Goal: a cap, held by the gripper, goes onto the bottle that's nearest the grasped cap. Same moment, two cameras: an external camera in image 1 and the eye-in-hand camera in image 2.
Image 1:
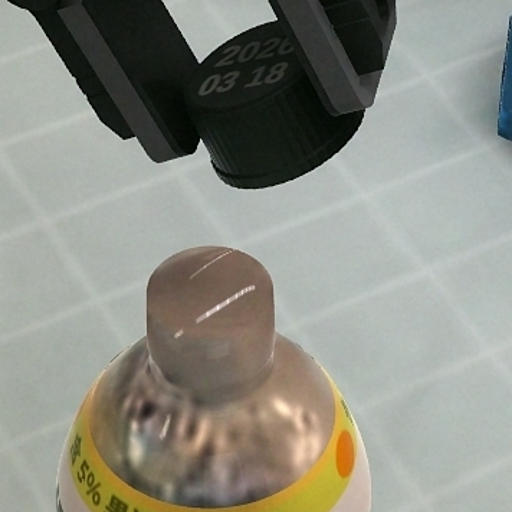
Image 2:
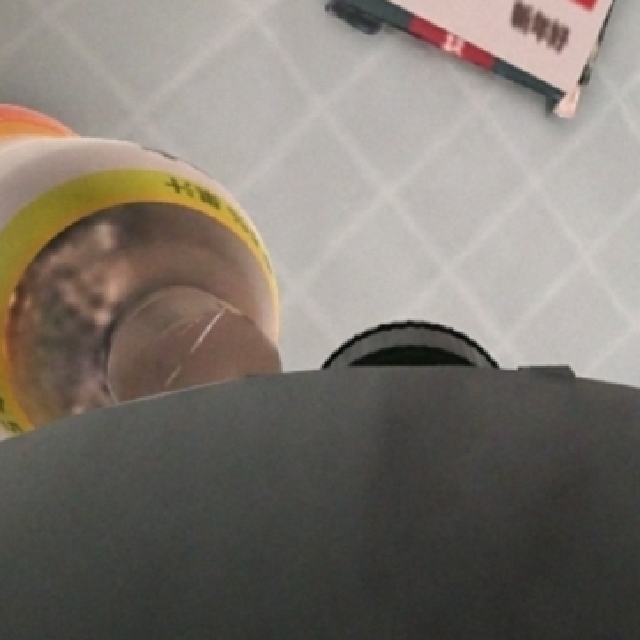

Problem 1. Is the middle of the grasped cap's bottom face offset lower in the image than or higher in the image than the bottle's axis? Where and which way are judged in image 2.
Higher
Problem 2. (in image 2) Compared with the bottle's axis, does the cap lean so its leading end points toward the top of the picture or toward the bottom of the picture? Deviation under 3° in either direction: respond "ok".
Down
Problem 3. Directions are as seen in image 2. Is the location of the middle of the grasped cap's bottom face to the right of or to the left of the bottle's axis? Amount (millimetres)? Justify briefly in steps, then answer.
Leading end at (410, 425), bottle at (210, 384)
Gap along the axis ≈ 41.4 mm
Pushed straight on, it lands at (298, 354)
Its miss has a component of 89.5 px to the right
Scale that way ≈ 5.81 px/mm
Offset = 89.5 / 5.81 = 15.4 mm
Final answer: 15.4 mm right
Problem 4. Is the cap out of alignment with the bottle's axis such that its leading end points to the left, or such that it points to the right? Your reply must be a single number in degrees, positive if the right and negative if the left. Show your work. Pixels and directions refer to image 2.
Leading end at (410, 425)
10 mm back along its center line: (410, 443)
If it were straight, that would be at (444, 446)
The difference has a component of 30.1 px to the left
At about 6.69 px/mm, that's 30.1 / 6.69 = 4.5 mm
Its rear end leans asin(4.5 / 10) = 27° that way, so its leading end points to the right
Final answer: 27
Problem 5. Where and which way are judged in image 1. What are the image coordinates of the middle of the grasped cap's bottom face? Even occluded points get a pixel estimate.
(290, 135)
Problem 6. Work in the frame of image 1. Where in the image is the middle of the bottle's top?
(210, 291)
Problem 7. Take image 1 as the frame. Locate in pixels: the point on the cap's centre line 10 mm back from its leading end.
(267, 93)
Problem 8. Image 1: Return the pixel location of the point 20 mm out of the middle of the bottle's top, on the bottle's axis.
(207, 219)
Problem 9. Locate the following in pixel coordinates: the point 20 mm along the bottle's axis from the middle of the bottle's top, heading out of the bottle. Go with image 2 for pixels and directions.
(254, 419)
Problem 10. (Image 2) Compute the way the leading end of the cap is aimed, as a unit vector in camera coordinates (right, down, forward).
[-0.08, -0.14, 0.99]
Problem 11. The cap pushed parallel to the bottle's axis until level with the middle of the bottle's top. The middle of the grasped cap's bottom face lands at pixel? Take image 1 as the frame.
(290, 290)
